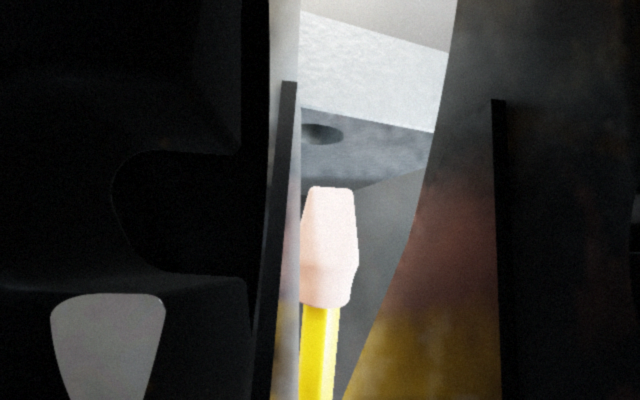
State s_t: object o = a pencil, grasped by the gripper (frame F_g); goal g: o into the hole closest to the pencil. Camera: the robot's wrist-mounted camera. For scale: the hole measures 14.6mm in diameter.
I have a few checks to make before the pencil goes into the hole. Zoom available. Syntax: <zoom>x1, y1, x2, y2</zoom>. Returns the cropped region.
<zoom>160, 0, 550, 390</zoom>
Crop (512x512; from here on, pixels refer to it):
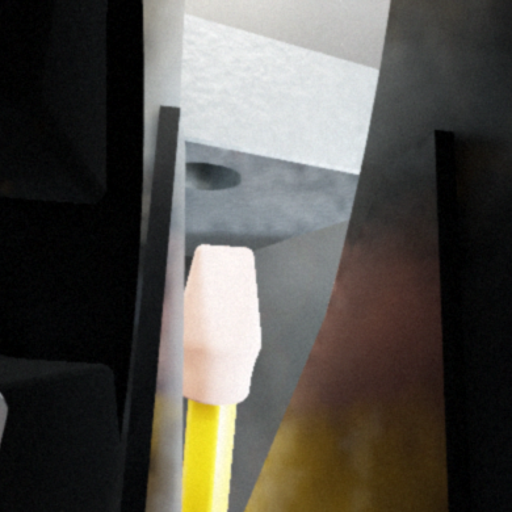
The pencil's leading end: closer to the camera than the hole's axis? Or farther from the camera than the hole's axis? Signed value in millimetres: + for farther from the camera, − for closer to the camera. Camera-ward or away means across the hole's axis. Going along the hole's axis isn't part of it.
-7.9
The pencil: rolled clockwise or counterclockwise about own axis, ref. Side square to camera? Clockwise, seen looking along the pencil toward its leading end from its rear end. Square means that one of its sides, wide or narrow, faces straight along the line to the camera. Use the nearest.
Clockwise
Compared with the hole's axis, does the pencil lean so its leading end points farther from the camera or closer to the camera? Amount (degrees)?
12 degrees closer
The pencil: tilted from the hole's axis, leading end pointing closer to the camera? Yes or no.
Yes
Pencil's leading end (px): (225, 246)
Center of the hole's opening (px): (201, 177)
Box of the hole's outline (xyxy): [160, 162, 242, 190]
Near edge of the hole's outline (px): (200, 162)
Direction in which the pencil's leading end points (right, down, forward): [0.08, -0.99, -0.08]
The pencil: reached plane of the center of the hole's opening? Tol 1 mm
No
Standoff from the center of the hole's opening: 13.5 mm
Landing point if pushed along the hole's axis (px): (229, 162)
